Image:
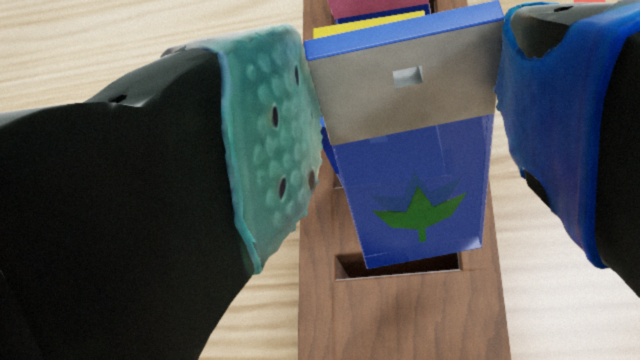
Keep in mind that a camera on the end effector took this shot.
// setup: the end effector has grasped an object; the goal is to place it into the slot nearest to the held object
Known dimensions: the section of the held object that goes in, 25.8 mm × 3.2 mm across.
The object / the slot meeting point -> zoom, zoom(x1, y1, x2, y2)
zoom(300, 0, 640, 340)
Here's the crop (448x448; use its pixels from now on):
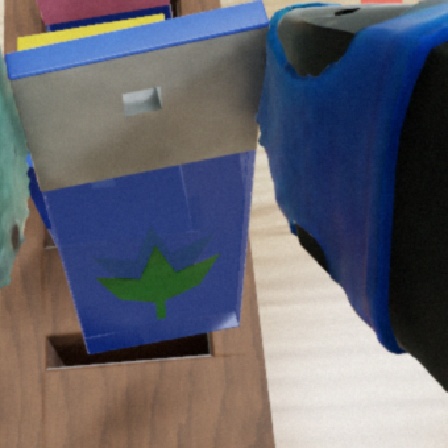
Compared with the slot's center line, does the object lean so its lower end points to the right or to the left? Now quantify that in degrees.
left, 5.1°
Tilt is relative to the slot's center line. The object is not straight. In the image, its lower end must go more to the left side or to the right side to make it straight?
right
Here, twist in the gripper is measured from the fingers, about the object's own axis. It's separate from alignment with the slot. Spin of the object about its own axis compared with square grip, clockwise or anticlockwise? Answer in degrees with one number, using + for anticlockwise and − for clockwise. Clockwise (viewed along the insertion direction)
+7.3
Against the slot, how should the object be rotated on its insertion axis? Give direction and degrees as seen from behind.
Clockwise 7.9°
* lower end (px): (161, 332)
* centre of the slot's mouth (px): (125, 344)
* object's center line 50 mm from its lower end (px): (147, 176)
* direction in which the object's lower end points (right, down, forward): [0.16, 0.47, 0.87]
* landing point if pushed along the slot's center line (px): (164, 341)
